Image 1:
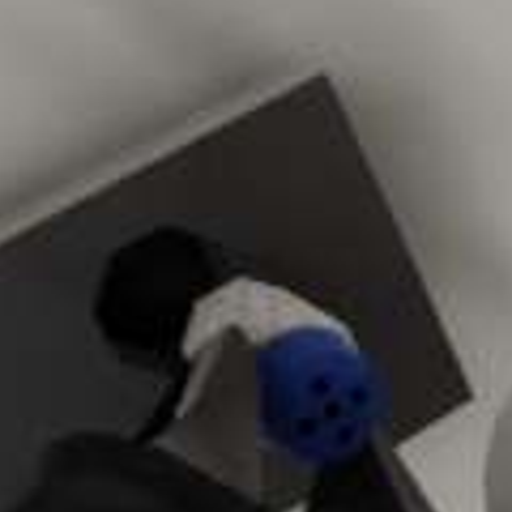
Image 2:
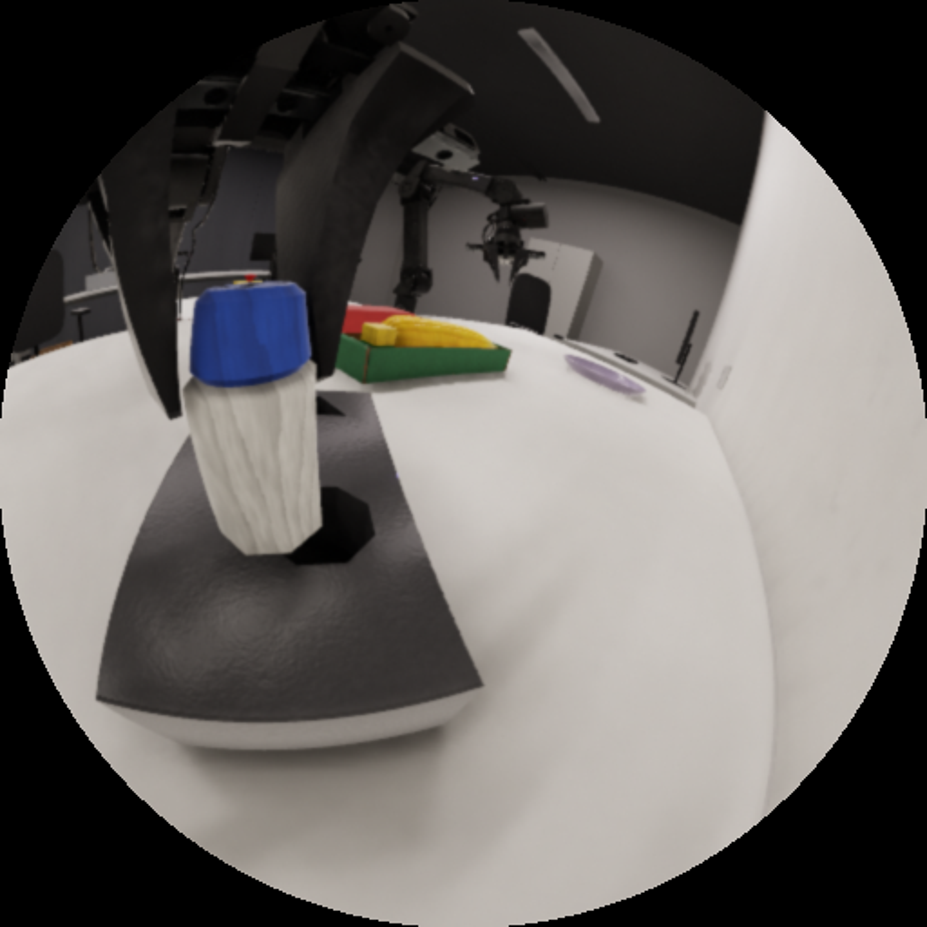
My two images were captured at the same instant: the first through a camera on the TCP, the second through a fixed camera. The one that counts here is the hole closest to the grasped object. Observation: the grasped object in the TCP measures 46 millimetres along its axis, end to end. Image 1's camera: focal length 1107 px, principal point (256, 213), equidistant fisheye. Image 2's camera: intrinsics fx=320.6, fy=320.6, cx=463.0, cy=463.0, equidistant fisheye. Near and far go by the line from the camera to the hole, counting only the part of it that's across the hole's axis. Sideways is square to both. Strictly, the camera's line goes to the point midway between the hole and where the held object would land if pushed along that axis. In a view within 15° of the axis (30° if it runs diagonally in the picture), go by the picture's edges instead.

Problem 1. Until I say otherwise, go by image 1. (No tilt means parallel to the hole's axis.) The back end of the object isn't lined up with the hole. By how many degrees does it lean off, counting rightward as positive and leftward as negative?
+2°

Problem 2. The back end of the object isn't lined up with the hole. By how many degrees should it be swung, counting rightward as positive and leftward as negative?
-2°

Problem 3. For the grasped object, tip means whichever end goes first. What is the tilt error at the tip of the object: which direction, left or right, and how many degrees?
Left, 2°

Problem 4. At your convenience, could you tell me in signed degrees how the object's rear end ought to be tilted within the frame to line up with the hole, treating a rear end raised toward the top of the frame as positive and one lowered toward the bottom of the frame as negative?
+2°

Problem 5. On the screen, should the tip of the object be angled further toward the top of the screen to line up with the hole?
No

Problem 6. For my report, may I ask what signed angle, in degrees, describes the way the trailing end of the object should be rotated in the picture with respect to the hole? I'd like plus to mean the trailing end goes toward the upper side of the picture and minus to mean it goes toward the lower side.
+2°

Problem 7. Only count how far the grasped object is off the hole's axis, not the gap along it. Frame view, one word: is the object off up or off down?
down

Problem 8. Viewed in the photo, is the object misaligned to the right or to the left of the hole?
Right

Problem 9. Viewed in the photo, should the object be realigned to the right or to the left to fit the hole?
Left

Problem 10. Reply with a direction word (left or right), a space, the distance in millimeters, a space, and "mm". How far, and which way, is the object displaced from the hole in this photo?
right 11.7 mm
